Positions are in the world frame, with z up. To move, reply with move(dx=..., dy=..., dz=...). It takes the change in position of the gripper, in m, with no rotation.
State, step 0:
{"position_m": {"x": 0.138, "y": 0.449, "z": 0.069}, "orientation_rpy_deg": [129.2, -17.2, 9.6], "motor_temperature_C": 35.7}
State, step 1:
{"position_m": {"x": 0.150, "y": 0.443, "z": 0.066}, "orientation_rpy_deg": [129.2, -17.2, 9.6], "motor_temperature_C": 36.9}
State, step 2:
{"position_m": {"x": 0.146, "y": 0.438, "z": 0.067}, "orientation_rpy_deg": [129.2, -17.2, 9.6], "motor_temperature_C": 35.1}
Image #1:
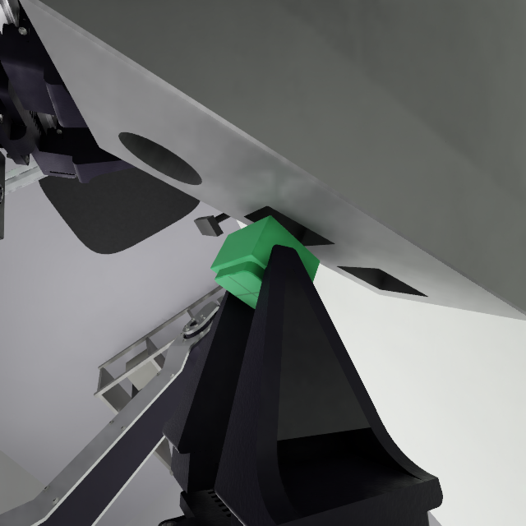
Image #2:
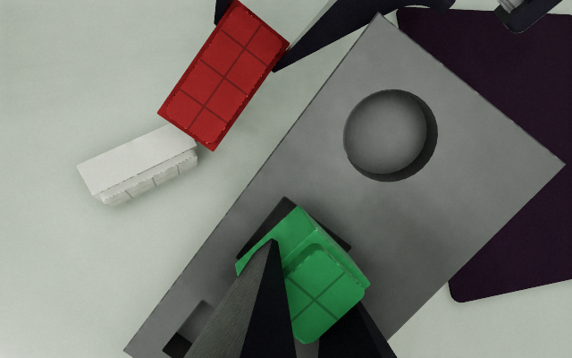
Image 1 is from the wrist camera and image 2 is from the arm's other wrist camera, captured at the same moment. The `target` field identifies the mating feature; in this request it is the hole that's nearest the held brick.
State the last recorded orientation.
[129.2, -17.2, 9.6]
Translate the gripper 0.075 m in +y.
move(dx=0.000, dy=0.075, dz=0.000)
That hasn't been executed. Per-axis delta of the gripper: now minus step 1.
{"x": -0.004, "y": -0.005, "z": 0.001}
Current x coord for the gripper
0.146
